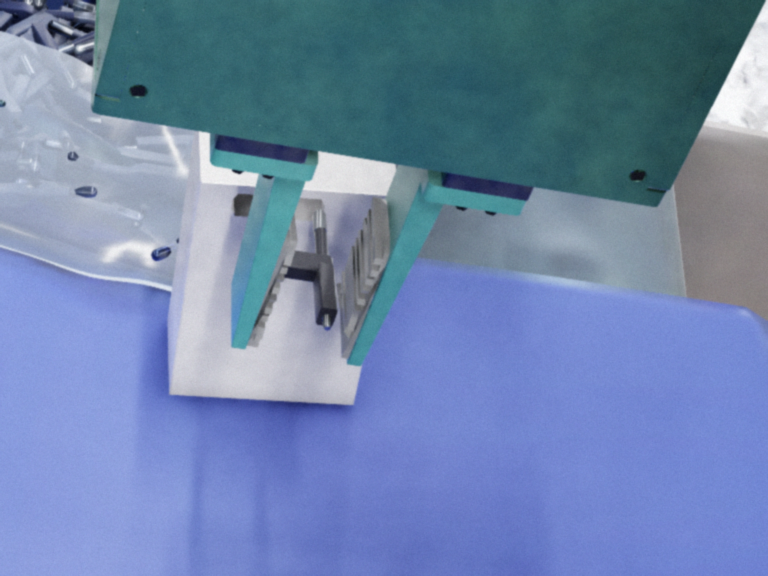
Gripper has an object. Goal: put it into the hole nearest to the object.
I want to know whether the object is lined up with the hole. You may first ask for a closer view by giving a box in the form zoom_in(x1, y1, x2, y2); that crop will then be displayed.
zoom_in(170, 190, 370, 390)
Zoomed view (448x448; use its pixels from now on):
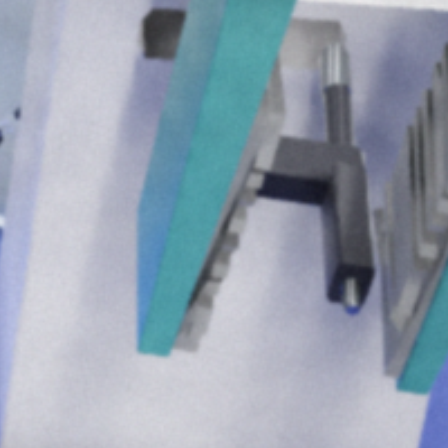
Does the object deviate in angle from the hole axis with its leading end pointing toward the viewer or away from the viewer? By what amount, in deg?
0°
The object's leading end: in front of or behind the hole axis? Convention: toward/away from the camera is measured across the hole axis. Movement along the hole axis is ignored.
In front
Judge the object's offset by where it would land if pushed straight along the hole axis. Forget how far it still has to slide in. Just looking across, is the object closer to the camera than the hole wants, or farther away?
closer
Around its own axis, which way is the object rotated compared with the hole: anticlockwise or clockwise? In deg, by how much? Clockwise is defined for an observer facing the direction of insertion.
6° clockwise
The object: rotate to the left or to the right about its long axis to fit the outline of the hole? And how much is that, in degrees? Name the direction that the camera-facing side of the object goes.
6° left
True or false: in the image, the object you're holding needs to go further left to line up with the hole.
True
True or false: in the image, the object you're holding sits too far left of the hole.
False
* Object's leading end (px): (265, 38)
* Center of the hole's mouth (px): (241, 39)
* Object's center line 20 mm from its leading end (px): (271, 141)
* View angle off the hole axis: 42°
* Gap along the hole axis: 2.8 mm
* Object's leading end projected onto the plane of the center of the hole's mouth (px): (264, 24)
